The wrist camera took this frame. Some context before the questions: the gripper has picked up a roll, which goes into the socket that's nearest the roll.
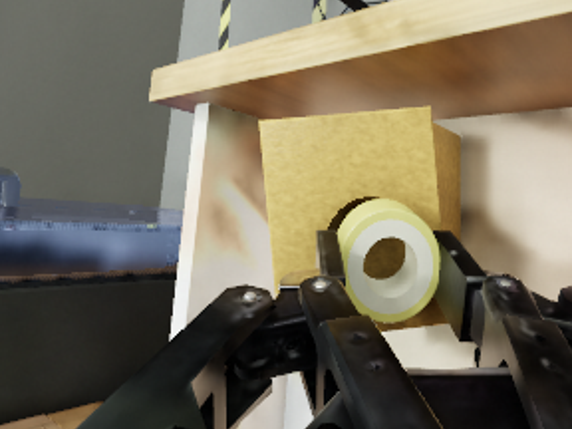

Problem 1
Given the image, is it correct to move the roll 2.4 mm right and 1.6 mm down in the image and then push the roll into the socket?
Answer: Not yet. That move goes the wrong way. Swing the roll's tail end 8° up in the image, pivoting on its leading end. Shift the roll 2.4 mm left and 1.6 mm down in the image. Then slide it straight in.
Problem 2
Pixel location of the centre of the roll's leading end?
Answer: [381, 252]
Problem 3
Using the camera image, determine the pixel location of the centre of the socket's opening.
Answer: [372, 253]
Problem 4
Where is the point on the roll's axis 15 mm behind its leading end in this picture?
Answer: [389, 267]
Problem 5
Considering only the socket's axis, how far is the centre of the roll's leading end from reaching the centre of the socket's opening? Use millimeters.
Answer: Unclear at this size: about 0 to 17 mm. A closer look would settle it.
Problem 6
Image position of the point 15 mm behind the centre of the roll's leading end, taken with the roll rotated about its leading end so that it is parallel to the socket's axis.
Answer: [390, 261]
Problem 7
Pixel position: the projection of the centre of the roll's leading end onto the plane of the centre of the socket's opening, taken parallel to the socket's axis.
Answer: [378, 249]
